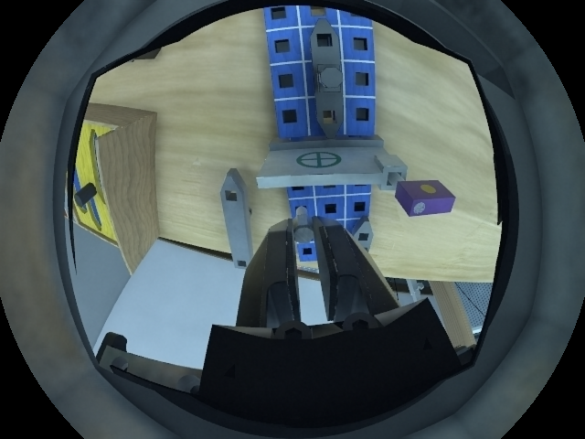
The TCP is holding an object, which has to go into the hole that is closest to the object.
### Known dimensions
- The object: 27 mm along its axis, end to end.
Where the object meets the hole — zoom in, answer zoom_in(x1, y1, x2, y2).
zoom_in(250, 150, 360, 260)
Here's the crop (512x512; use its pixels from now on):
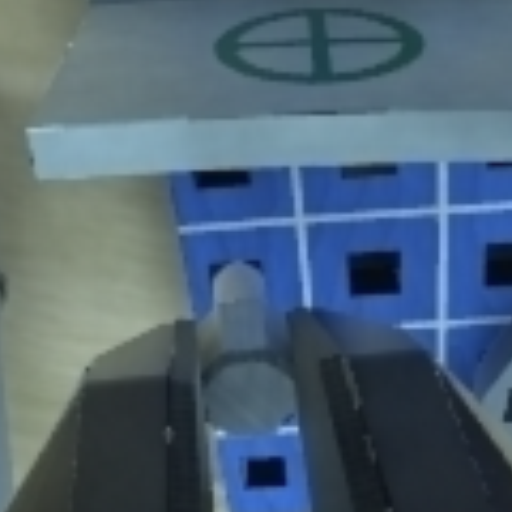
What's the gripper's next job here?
Tilt the object's back end 4° left and 7° farther from the camera, pivoting on its leading end. Move the object 3.8 mm left and 1.1 mm closer to the camera. Then guide it straight in.
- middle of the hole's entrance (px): (219, 163)
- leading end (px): (238, 275)
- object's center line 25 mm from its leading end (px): (248, 389)
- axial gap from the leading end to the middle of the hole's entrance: 27.1 mm
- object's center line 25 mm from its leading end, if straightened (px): (228, 410)
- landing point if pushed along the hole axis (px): (245, 172)
